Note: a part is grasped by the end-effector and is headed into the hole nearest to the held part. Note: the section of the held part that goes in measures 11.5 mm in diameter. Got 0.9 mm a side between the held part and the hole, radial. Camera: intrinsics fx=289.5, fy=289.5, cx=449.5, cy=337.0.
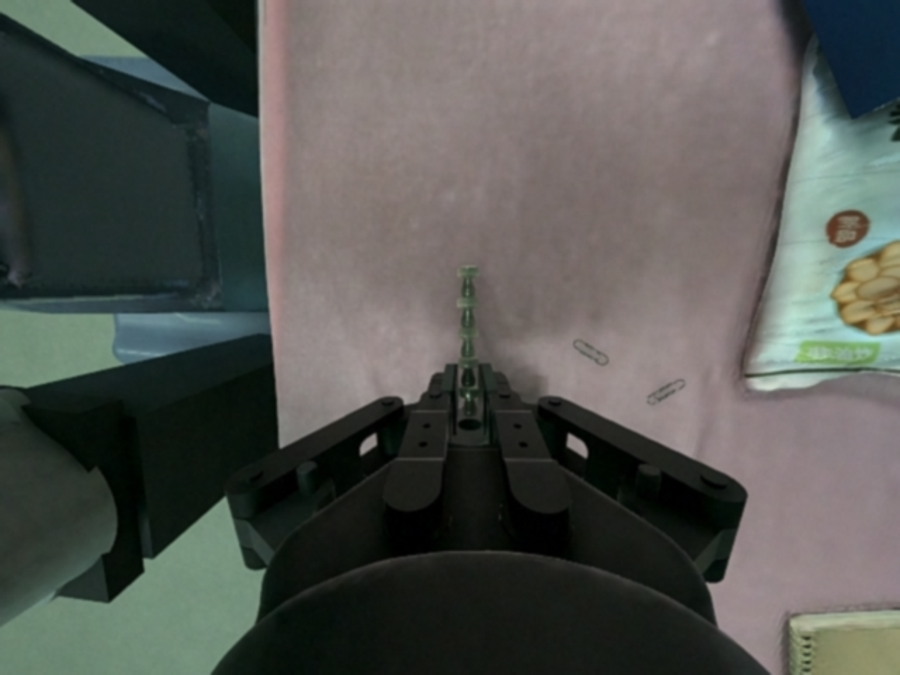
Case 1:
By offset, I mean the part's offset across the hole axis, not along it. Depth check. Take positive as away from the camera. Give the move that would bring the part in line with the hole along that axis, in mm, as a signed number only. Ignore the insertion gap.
-4
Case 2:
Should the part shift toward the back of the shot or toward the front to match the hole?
Toward the front
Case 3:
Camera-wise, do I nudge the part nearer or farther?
nearer
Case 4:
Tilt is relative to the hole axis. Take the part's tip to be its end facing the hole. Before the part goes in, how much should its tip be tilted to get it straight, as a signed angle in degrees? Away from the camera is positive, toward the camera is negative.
+7°
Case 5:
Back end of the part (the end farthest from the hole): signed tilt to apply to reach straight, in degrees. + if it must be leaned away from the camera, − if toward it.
-7°
